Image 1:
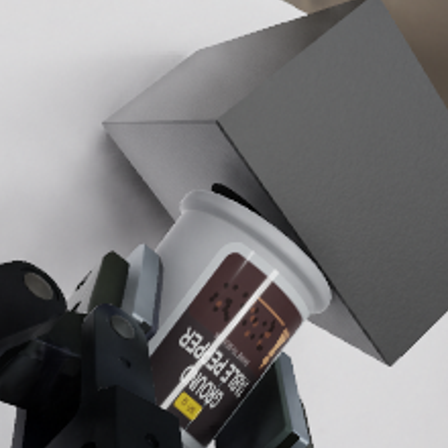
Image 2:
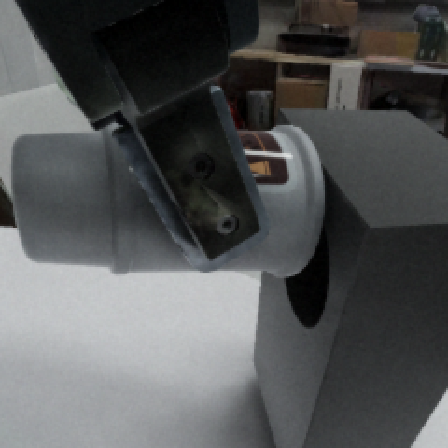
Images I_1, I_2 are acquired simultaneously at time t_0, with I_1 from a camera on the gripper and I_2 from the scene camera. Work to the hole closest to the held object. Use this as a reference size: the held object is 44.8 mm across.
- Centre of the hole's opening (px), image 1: (265, 247)
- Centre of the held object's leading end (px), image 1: (258, 246)
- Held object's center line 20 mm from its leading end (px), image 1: (210, 309)
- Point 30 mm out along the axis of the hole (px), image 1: (182, 319)
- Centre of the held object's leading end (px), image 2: (286, 203)
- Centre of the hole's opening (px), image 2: (301, 257)
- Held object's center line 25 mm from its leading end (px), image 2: (207, 203)
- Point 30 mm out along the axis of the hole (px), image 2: (207, 264)
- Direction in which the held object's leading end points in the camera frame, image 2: [0.90, -0.09, 0.43]
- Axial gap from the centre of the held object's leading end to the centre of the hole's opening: 5 mm
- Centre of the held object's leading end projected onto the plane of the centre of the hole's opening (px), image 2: (301, 203)
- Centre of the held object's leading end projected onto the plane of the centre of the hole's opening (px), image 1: (272, 234)
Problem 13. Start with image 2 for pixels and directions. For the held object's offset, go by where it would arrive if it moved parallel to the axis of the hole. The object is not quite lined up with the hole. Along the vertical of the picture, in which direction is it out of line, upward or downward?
Upward
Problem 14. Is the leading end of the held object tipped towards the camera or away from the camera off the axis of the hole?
Away
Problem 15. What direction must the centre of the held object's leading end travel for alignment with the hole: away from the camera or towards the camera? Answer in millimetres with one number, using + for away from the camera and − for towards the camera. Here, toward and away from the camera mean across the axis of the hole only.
+2
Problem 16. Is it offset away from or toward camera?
Toward
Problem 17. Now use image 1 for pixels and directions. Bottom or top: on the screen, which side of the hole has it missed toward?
top
